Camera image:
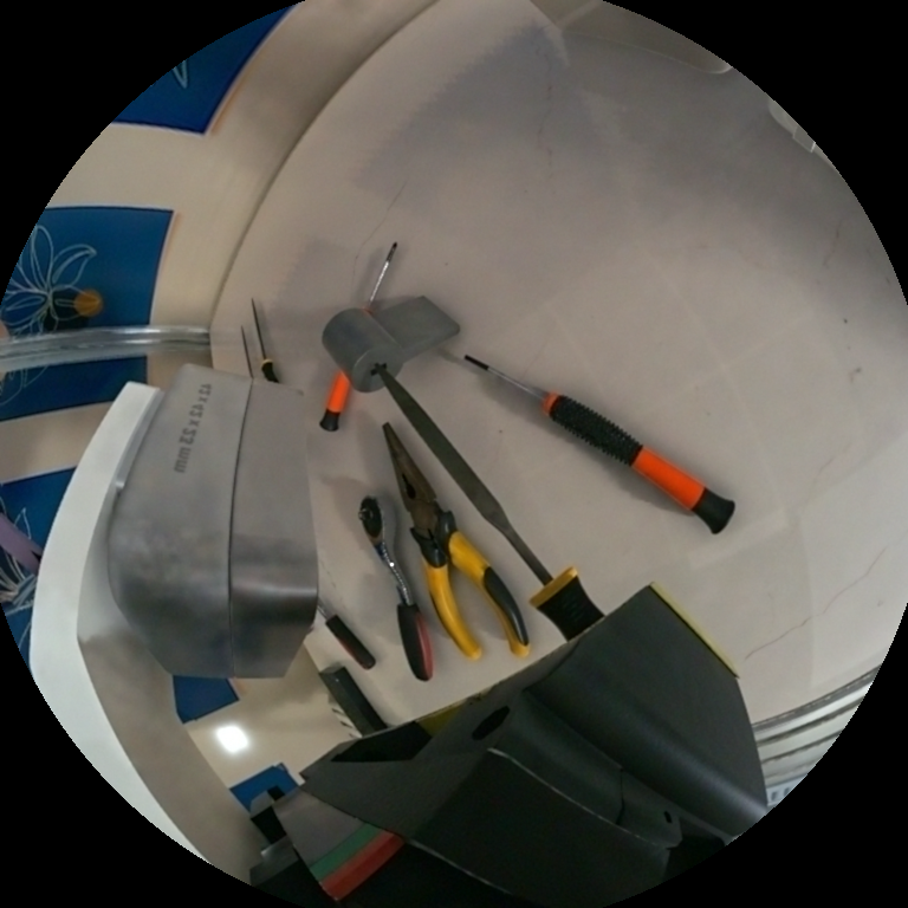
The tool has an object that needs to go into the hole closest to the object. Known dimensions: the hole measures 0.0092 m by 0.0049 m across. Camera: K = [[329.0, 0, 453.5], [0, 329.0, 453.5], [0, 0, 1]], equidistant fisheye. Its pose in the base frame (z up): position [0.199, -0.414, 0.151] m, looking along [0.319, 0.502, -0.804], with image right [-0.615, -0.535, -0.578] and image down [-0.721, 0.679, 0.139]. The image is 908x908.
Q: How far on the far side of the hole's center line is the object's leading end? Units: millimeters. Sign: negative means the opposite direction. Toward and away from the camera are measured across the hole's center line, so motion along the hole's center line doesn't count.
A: -9.8

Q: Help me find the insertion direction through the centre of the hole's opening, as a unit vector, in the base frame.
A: [1.00, 0.00, 0.00]

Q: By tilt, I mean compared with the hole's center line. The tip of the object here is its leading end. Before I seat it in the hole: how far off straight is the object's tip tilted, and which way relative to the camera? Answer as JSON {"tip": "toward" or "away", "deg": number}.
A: {"tip": "away", "deg": 7}

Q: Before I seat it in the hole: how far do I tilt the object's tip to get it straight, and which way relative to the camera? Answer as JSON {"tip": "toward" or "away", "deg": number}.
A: {"tip": "toward", "deg": 7}

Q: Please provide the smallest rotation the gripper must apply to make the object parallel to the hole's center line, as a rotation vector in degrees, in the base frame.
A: [0, -7, -2]

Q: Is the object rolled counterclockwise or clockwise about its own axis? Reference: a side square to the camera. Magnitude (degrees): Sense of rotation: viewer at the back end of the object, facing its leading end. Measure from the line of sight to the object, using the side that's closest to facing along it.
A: Unclear from this view: probably between 43° clockwise and 8° clockwise. A closer look or another angle would help.

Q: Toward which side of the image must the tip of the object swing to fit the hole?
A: Left

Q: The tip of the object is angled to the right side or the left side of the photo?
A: It is angled to the right side.

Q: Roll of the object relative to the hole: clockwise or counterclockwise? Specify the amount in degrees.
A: Unclear from this view: probably between 23° clockwise and 13° counterclockwise. I'd look again from closer, or from another side.

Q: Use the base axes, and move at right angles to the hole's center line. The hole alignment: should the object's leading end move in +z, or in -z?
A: -z

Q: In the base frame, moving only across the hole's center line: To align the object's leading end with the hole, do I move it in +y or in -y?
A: +y
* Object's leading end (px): (375, 363)
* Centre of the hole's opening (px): (378, 369)
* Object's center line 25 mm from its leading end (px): (401, 397)
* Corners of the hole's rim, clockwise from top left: (370, 370), (386, 362), (387, 368), (371, 377)
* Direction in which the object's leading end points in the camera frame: [-0.56, -0.71, 0.43]
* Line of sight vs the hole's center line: 52°
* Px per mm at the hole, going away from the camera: 1.2

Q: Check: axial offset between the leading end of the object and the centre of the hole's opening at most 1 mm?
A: No
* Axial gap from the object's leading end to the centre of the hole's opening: 4.0 mm
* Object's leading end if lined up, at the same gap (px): (382, 374)
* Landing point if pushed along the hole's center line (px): (371, 358)
